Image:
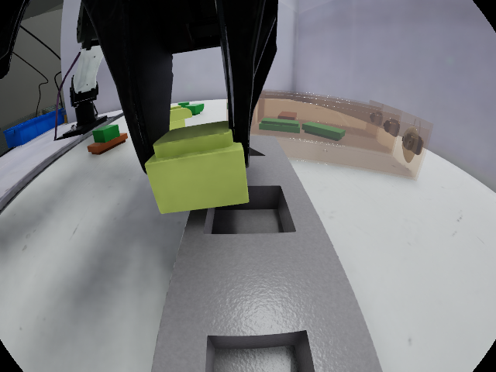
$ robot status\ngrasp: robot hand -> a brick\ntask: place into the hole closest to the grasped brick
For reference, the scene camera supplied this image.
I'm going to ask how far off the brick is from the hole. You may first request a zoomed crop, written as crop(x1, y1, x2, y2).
crop(70, 50, 340, 320)
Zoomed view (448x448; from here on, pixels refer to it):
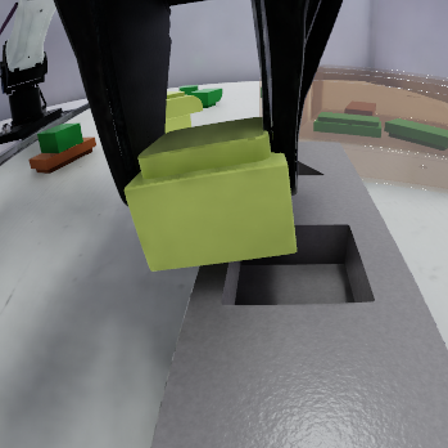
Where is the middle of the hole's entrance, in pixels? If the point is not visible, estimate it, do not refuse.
(295, 258)
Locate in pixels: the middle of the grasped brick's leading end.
(226, 228)
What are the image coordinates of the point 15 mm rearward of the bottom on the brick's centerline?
(214, 170)
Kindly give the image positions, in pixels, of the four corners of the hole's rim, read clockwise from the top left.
(236, 225), (349, 224), (375, 301), (220, 304)
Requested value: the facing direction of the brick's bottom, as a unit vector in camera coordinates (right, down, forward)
[0.09, 0.88, 0.46]
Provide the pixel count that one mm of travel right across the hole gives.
4.0
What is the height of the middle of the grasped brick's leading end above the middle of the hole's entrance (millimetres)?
7.0
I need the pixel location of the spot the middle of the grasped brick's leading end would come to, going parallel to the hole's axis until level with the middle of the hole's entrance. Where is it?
(228, 251)
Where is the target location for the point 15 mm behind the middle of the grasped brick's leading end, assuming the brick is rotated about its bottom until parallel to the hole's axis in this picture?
(220, 170)
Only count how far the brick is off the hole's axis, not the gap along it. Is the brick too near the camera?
No
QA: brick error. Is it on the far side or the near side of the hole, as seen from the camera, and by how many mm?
Far side, 4.5 mm
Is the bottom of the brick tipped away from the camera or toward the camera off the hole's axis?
toward
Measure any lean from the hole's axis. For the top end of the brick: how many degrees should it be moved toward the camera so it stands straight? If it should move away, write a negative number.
+3°
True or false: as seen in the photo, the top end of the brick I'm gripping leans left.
True
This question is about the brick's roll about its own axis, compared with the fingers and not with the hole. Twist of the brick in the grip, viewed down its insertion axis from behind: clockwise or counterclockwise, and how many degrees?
Counterclockwise 5°
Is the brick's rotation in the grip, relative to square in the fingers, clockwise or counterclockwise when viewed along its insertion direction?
Counterclockwise
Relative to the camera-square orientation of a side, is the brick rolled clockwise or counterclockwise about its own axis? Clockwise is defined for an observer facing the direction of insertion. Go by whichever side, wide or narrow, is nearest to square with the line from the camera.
clockwise
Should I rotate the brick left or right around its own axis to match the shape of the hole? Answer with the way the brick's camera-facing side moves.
left
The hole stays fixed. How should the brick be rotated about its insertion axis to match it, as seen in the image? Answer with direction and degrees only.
clockwise 4 degrees
